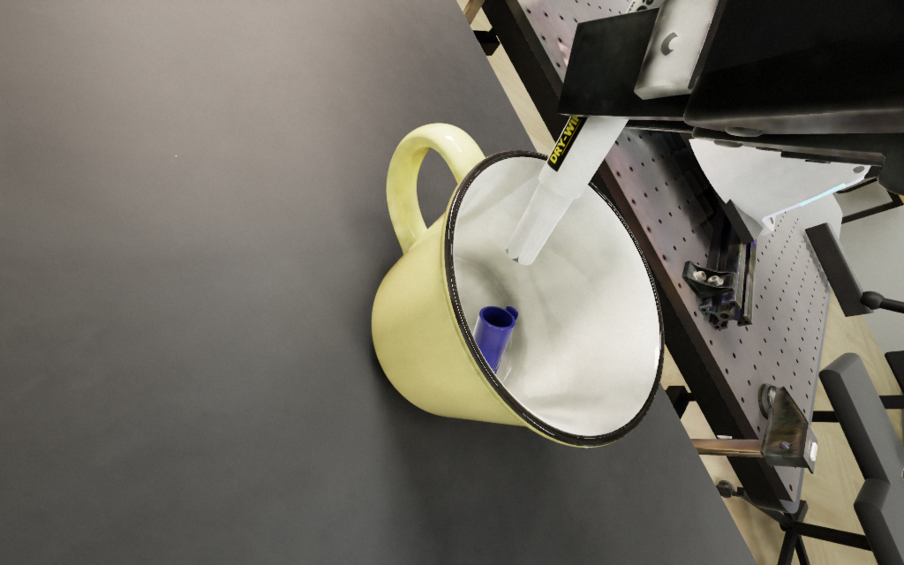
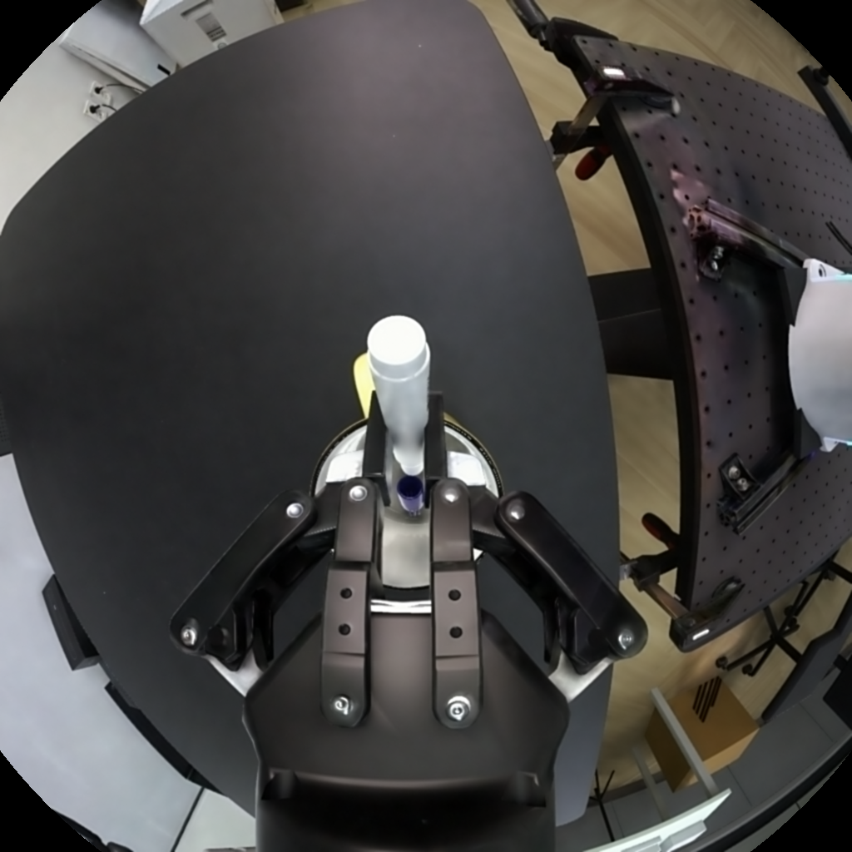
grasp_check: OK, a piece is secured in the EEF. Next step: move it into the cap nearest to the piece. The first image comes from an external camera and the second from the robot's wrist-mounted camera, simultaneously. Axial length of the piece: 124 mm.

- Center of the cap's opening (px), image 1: (497, 317)
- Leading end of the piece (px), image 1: (519, 254)
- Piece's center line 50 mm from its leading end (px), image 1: (594, 126)
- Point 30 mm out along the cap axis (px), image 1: (518, 255)
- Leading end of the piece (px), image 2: (412, 464)
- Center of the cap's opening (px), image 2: (409, 487)
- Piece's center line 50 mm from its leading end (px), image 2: (408, 437)
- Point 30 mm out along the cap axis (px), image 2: (406, 467)
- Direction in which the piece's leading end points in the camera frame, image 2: [-0.01, 0.32, 0.95]
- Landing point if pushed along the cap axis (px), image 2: (415, 483)
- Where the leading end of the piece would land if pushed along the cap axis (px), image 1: (499, 312)
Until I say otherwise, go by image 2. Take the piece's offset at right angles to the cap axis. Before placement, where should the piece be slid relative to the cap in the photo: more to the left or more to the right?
It should be slid more to the left.
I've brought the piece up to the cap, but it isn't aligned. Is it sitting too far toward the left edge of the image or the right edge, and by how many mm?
The right edge, 3.6 mm
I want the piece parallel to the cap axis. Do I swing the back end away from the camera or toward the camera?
Away
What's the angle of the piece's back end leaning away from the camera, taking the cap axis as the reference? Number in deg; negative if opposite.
-11
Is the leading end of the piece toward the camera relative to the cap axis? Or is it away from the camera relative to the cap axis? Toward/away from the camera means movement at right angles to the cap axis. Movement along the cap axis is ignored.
Away
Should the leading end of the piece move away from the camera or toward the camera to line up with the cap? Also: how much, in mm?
Toward, 1.7 mm
